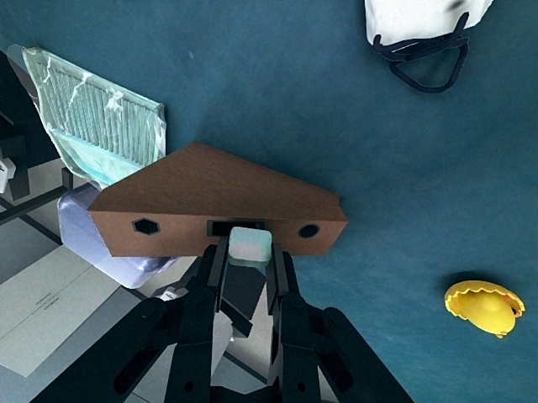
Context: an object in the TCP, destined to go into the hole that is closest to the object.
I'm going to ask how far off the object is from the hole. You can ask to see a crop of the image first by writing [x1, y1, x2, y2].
[170, 160, 320, 310]
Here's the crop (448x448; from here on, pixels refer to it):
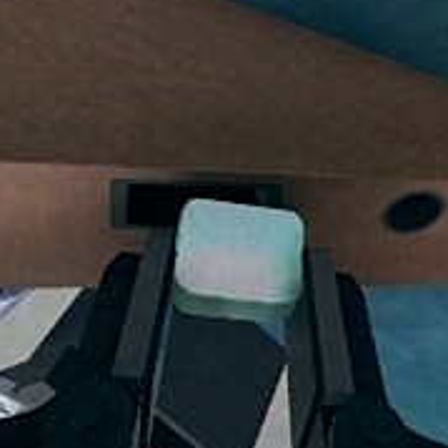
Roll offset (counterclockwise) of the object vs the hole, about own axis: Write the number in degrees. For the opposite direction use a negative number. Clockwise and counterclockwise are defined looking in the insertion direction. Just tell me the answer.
-1
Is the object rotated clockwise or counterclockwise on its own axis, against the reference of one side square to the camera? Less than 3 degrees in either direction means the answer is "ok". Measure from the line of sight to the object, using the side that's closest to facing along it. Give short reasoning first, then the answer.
Across its leading end, its midline runs from [184, 209] to [297, 224]
Square to the camera, that would run from [183, 212] to [298, 221]
So it's rolled about 6° clockwise
Final answer: Clockwise
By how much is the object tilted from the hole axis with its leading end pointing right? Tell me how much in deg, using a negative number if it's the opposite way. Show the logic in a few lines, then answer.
Leading end at [241, 216]
20 mm back along its center line: [234, 300]
If it were straight, that would be at [249, 295]
The difference has a component of 14.6 px left
At about 5.0 px/mm, that's 14.6 / 5.0 = 2.9 mm
Its rear end leans asin(2.9 / 20) = 8° that way, so its leading end points right
Final answer: 8
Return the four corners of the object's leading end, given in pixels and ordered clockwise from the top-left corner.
[186, 196], [302, 212], [292, 235], [182, 220]
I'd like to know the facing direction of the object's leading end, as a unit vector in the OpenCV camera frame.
[0.01, -0.73, 0.68]
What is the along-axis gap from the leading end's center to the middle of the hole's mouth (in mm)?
3.5 mm
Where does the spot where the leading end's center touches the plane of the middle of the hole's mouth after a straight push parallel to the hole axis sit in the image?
[240, 204]
